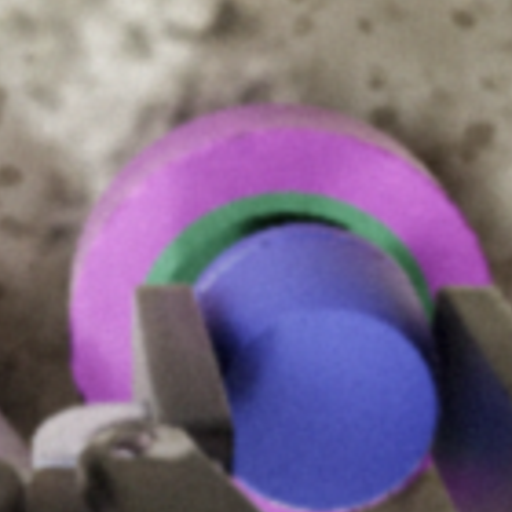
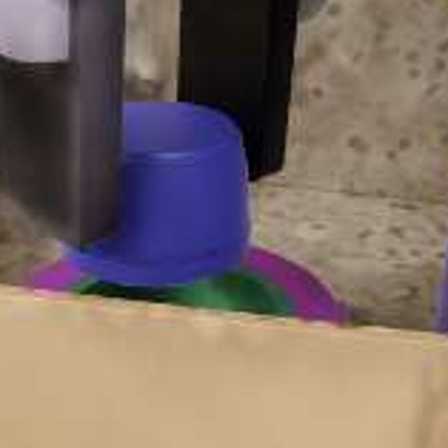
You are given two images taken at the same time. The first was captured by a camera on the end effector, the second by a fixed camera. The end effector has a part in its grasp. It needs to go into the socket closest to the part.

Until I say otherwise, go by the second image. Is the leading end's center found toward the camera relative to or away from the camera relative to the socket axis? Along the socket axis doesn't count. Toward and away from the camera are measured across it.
away

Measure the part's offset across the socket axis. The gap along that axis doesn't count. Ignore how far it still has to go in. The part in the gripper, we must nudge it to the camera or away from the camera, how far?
To the camera, 4 mm.
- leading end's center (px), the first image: (300,337)
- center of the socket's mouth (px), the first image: (283,336)
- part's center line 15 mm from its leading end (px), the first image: (318,387)
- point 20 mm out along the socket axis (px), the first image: (304,400)
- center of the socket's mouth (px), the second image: (174,313)
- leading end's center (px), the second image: (157,243)
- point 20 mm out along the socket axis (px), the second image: (175,209)
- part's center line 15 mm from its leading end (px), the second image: (157,162)
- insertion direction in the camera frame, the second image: [-0.09, 0.91, 0.41]
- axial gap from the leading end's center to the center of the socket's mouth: 12 mm
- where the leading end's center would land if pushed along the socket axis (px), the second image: (157,301)
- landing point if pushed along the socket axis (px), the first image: (287,303)
